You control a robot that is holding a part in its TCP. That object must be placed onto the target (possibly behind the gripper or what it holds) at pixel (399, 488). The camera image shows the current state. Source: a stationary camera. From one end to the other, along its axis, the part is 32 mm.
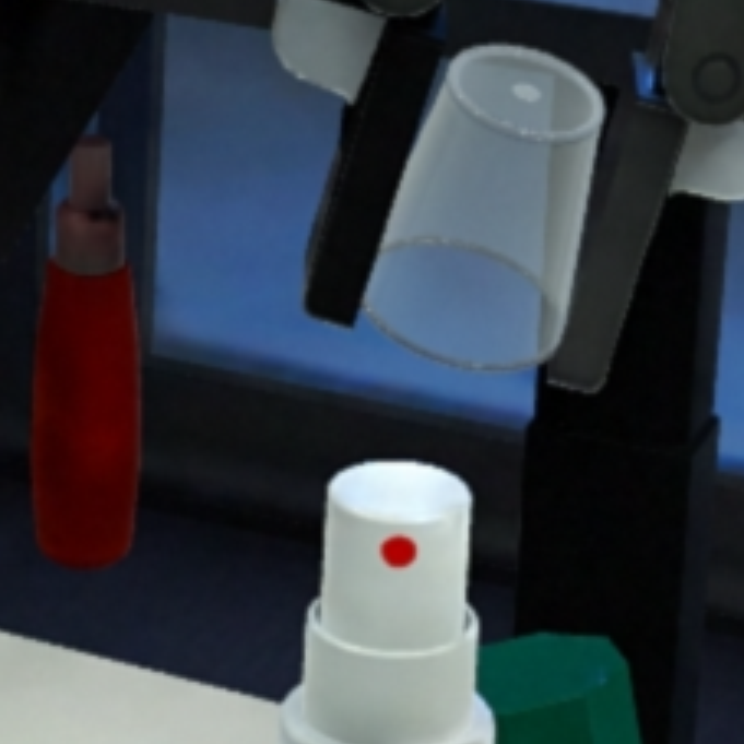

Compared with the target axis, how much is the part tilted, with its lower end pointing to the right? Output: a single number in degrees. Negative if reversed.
-11

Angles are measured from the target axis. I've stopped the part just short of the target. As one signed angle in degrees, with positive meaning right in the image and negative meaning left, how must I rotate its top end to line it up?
-11°

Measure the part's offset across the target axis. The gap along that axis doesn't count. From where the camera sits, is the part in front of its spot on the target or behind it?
in front

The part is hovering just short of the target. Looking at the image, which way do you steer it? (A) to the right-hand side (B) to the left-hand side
B

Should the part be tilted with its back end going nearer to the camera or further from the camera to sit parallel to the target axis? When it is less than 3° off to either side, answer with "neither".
further
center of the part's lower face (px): [459, 307]
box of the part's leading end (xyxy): [355, 242, 562, 373]
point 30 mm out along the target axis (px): [412, 261]
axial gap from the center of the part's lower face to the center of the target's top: 25.6 mm
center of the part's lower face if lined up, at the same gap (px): [410, 295]
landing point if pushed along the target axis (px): [447, 500]
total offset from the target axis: 6.5 mm
